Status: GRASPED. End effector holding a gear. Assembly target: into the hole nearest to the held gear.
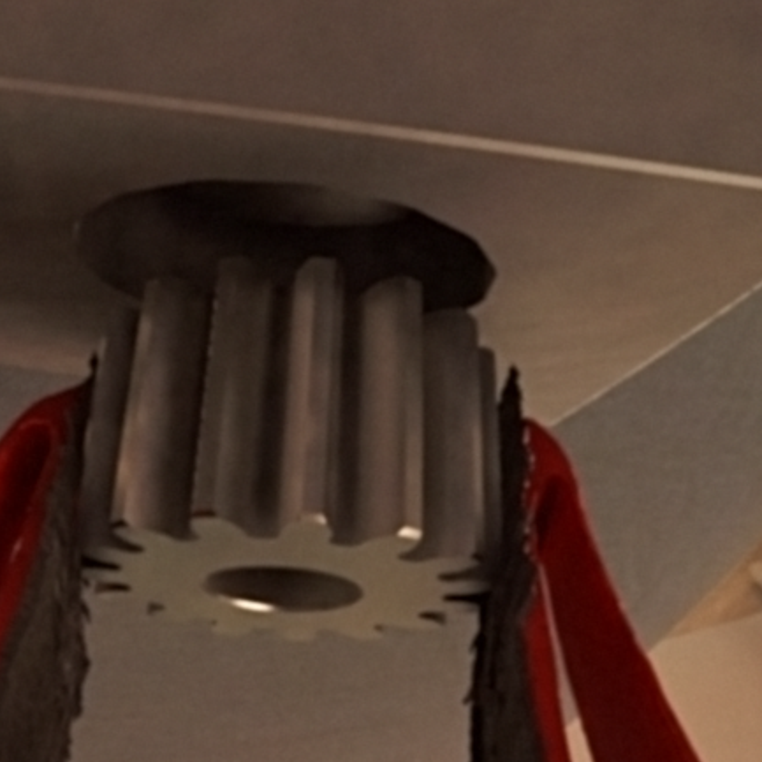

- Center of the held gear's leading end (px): (296, 363)
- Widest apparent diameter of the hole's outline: 422 px
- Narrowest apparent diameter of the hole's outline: 151 px
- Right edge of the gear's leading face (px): (490, 376)
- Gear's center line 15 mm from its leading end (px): (288, 492)
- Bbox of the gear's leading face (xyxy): [103, 254, 493, 444]
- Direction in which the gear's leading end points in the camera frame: [0.06, -0.78, 0.62]
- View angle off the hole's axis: 69.7 deg
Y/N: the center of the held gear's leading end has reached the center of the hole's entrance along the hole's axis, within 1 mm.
No
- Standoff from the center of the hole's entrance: 9 mm
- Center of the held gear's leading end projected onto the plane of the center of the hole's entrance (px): (304, 283)
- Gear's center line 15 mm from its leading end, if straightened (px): (284, 500)
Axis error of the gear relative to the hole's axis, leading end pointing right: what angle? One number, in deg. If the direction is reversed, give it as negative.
-1.2
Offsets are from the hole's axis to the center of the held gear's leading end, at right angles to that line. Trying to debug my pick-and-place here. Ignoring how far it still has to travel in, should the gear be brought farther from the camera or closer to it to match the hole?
Closer
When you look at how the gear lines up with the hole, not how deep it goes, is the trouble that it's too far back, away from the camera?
Yes
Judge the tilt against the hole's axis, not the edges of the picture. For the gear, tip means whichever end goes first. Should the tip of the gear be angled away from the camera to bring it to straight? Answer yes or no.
no
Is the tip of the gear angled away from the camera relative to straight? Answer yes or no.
yes
